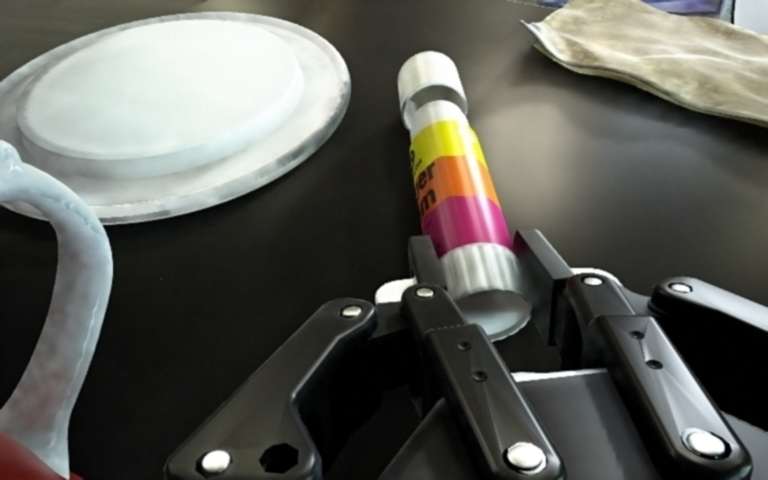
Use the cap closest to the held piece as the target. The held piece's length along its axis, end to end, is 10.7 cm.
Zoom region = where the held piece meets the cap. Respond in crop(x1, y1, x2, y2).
crop(290, 60, 570, 340)
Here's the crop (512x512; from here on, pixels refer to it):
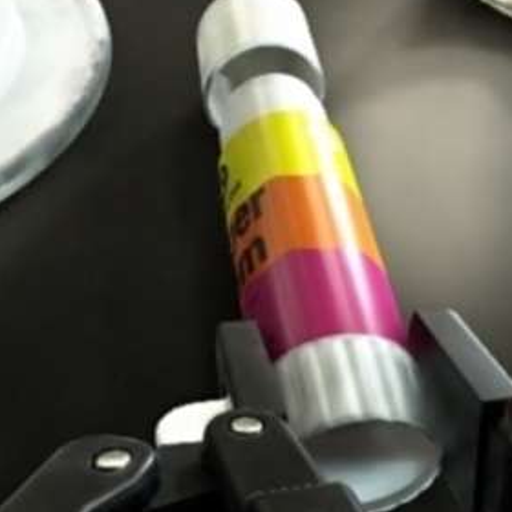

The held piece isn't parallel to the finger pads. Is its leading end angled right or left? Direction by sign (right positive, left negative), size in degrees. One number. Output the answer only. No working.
0

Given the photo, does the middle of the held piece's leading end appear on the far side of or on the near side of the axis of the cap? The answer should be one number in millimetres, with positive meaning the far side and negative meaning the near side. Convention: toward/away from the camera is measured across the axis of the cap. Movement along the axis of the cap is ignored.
+2.1

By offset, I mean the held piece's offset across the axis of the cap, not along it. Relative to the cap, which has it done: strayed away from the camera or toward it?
away

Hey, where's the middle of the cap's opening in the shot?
[264, 95]

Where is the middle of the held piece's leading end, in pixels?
[269, 115]

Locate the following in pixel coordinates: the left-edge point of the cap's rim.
[209, 109]

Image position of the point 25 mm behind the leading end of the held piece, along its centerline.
[284, 176]

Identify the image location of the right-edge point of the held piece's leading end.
[316, 103]

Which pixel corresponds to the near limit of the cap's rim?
[253, 46]

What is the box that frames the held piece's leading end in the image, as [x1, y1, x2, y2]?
[221, 72, 316, 155]

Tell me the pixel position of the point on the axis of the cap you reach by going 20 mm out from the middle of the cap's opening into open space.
[273, 143]

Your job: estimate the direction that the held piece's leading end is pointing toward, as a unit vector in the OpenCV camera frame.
[-0.07, -0.72, 0.69]

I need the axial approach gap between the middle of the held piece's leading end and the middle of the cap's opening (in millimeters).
5.7

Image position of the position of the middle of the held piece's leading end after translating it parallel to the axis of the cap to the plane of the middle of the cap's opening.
[266, 102]

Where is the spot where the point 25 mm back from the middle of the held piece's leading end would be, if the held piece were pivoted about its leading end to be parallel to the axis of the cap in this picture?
[282, 177]

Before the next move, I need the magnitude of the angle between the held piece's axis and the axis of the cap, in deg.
1
